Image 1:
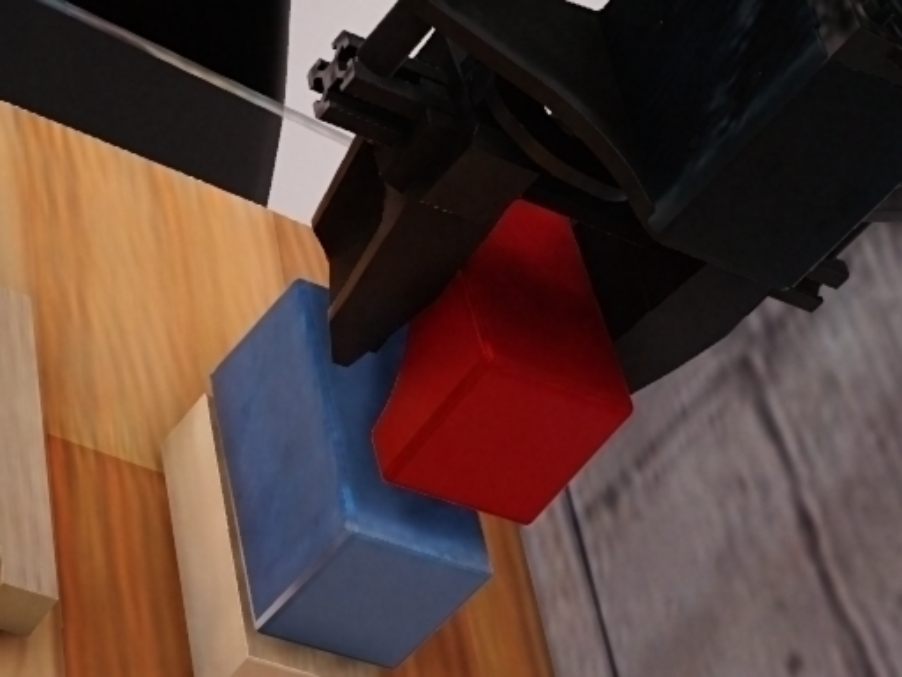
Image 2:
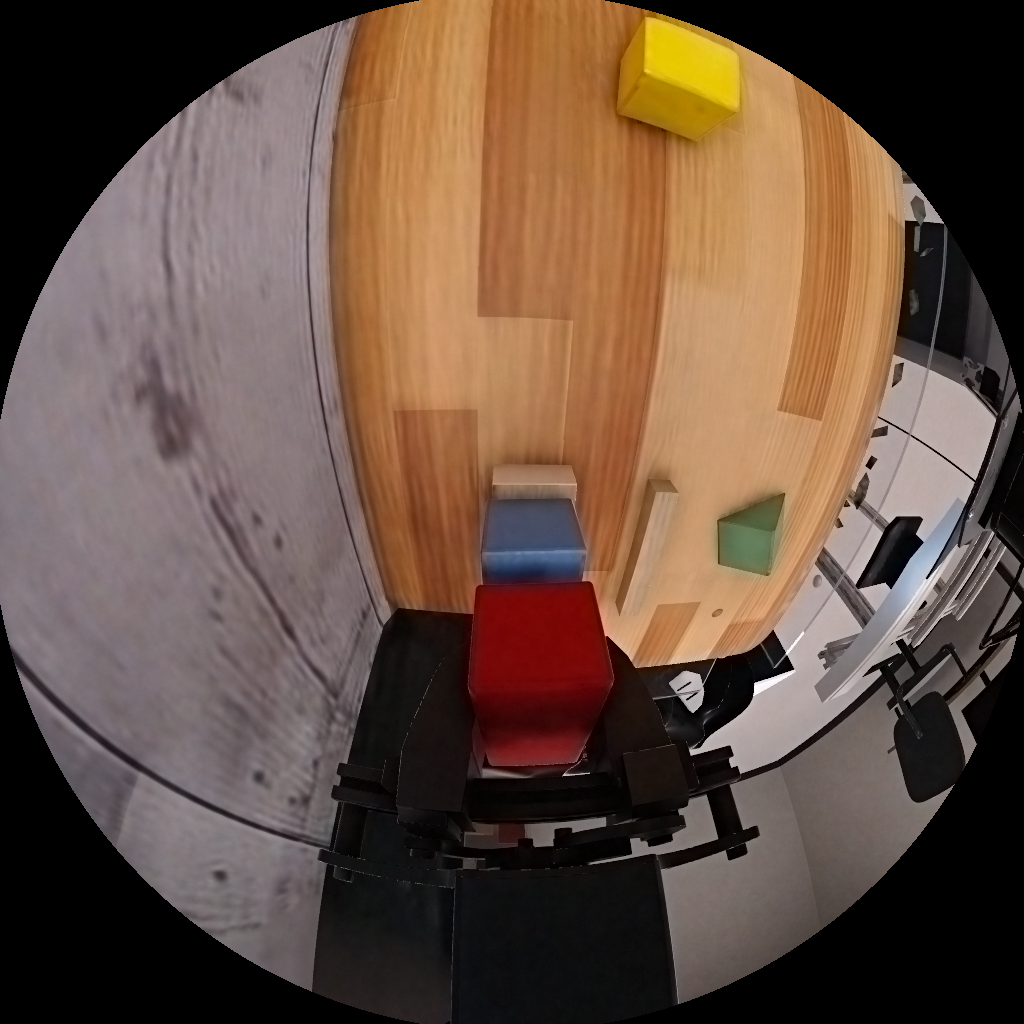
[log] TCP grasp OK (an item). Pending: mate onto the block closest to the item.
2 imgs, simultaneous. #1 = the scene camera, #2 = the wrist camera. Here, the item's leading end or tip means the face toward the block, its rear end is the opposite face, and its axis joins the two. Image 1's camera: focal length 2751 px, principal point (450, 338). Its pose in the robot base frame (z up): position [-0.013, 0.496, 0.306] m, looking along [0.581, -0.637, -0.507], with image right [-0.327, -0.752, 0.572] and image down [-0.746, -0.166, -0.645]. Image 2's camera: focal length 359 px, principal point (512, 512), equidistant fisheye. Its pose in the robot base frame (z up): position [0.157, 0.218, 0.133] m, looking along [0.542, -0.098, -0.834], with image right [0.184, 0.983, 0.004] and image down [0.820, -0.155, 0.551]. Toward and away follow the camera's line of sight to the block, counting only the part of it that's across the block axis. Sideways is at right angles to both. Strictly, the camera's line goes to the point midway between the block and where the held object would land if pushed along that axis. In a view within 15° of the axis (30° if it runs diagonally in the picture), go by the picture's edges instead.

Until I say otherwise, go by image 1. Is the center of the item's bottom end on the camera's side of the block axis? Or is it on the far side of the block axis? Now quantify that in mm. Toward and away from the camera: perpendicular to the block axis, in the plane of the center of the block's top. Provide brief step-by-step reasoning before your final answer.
Image 1: leading end at (418, 372), block at (395, 420)
Image 2: leading end at (532, 648), block at (530, 620)
Let g be the gap along the axis, d the offset away from image 1's camera, and s the offset to the right in image 1
s ≈ -2.5 mm
In image 1 it looks 8.4 mm out along the axis: 0.84 g + 0.54 d = 8.4
In image 2 it looks 0.1 mm across the axis (right is positive): -0.66 d - 0.75 s = 0.1
Solving: g = 8.3 mm, d = 2.7 mm
Answer: Far side, 2.7 mm

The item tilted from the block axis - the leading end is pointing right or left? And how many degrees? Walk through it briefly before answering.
Leading end at (418, 372)
20 mm back along its center line: (486, 292)
If it were straight, that would be at (487, 294)
The difference has a component of 1.4 px left
At about 6.14 px/mm, that's 1.4 / 6.14 = 0.2 mm
Its rear end leans asin(0.2 / 20) = 1° that way, so its leading end points right
Answer: Right, 1°

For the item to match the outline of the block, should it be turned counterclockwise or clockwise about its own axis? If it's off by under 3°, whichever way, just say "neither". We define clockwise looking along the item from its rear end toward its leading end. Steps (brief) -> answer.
Across its leading end, its midline runs from (344, 347) to (489, 397)
Matched to the block, that would run from (344, 346) to (489, 398)
So it's rolled about 1° counterclockwise
Answer: neither
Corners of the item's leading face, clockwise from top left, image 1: (312, 222), (452, 274), (529, 531), (379, 484)
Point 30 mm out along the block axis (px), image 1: (500, 303)
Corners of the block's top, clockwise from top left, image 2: (476, 549), (589, 548), (567, 667), (488, 669)
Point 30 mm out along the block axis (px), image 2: (534, 705)
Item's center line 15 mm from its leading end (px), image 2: (534, 690)
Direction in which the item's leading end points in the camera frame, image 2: [-0.01, -0.56, 0.83]
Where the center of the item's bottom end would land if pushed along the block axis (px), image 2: (531, 628)
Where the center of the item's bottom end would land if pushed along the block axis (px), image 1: (390, 404)
